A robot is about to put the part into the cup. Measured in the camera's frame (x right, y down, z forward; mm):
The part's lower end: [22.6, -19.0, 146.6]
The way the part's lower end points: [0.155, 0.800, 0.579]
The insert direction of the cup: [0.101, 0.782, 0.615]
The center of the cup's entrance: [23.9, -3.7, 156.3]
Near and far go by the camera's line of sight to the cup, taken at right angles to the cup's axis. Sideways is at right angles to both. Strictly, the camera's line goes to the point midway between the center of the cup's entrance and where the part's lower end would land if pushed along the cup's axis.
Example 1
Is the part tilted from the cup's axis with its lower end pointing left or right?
right
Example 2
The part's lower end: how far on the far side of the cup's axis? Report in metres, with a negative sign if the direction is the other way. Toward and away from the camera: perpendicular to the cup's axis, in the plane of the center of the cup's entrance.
+0.0018
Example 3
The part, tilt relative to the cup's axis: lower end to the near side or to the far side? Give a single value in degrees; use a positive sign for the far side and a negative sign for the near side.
-2
